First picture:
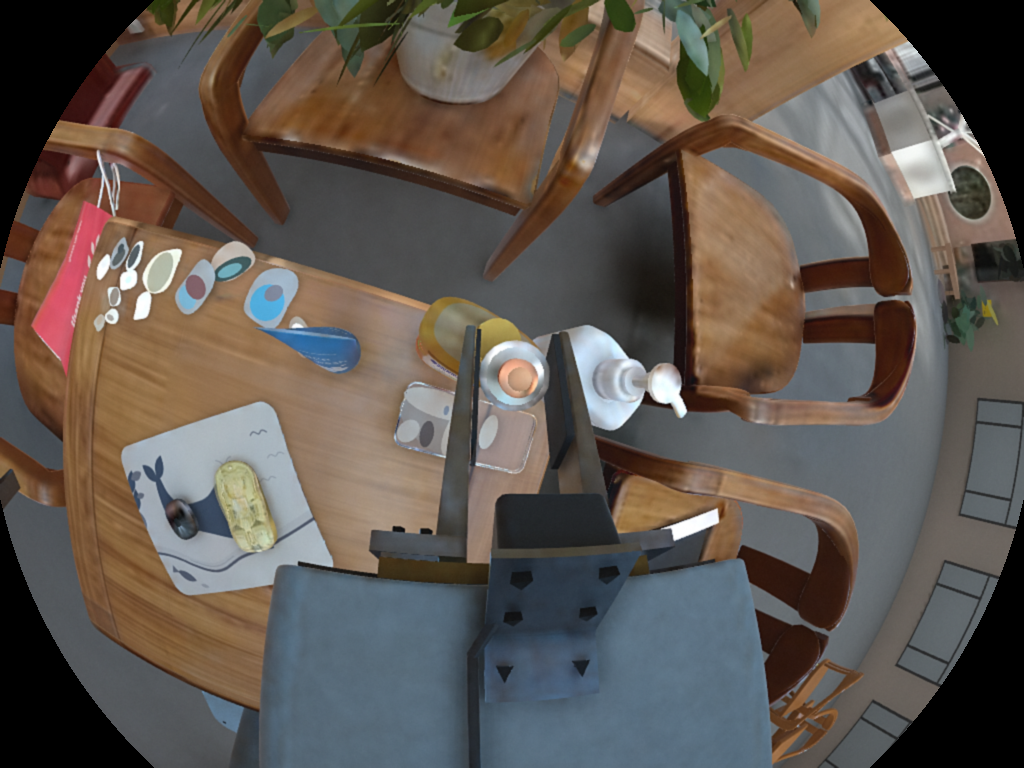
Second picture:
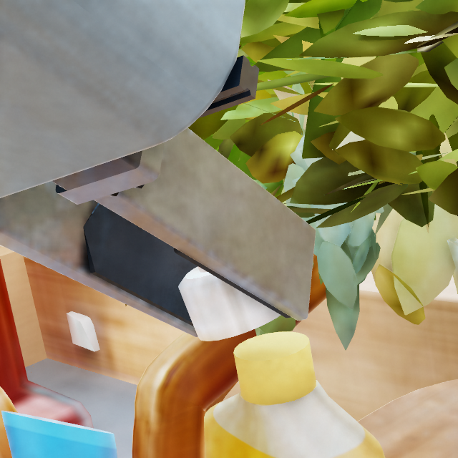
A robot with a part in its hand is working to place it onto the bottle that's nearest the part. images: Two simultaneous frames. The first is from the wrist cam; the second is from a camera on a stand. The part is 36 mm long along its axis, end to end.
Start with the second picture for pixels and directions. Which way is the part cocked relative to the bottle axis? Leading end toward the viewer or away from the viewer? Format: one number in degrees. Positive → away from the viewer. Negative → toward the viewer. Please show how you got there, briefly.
If it were straight, the part would be seen about 72° from end-on
It's seen about 76° from end-on
Its rear end leans 76 - 72 = 4° away from the viewer, so its leading end points toward the viewer
So: -4

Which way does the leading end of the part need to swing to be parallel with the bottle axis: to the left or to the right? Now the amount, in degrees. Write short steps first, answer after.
Leading end at (245, 319)
10 mm back along its center line: (233, 289)
If it were straight, that would be at (239, 288)
The difference has a component of 6.1 px to the left
At about 3.27 px/mm, that's 6.1 / 3.27 = 1.9 mm
Its rear end leans asin(1.9 / 10) = 11° that way, so its leading end points to the right
So: left, 11°

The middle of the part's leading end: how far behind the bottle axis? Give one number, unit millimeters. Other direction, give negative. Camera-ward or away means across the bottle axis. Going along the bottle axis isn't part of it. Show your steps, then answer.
The second picture: leading end at (245, 319), bottle at (271, 345)
The first picture: leading end at (511, 373), bottle at (498, 341)
Let g be the gap along the axis, d the offset away from the second picture's camera, and s the offset to the right in the second picture
s ≈ -6.6 mm
In the second picture it looks 9.4 mm out along the axis: 0.94 g + 0.34 d = 9.4
In the first picture it looks 16.4 mm across the axis (down is positive): -0.96 d - 0.29 s = 16.4
Solving: g = 15.5 mm, d = -15.1 mm
So: -15.1
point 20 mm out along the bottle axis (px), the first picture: (508, 339)
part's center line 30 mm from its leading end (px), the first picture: (518, 378)
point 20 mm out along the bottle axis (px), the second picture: (260, 287)
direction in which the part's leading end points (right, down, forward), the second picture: [0.36, 0.92, 0.15]
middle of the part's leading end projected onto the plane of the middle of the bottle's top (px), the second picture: (253, 366)
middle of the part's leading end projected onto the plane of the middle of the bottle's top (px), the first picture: (503, 373)
